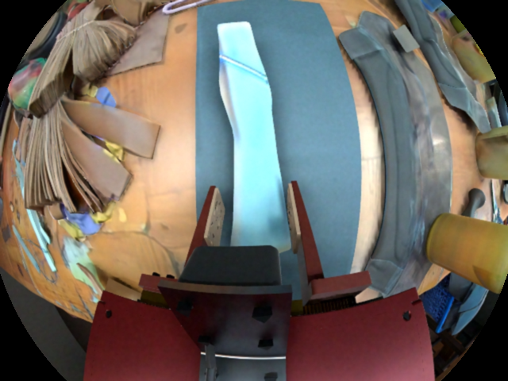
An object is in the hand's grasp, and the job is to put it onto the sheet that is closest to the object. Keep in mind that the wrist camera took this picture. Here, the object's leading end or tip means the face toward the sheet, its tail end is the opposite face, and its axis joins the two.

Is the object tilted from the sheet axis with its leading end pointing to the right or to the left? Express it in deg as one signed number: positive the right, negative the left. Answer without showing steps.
5

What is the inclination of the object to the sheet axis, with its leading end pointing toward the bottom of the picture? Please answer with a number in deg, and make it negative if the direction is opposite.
-6

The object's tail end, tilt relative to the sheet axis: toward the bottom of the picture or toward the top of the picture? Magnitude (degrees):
6° down

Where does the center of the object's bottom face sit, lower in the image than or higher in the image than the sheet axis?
Lower

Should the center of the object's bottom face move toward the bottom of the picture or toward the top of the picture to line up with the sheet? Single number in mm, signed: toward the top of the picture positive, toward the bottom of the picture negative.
3
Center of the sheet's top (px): (276, 171)
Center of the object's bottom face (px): (254, 175)
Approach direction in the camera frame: [0.00, -0.08, 1.00]
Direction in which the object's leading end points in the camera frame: [0.08, -0.19, 0.98]
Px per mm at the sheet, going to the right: 1.3

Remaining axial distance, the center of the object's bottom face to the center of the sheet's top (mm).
Unclear when looking along the axis: roughly 5 to 20 mm. A side view would help.
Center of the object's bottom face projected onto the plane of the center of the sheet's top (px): (254, 175)
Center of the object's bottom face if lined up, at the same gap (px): (279, 170)
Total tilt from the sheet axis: 8°
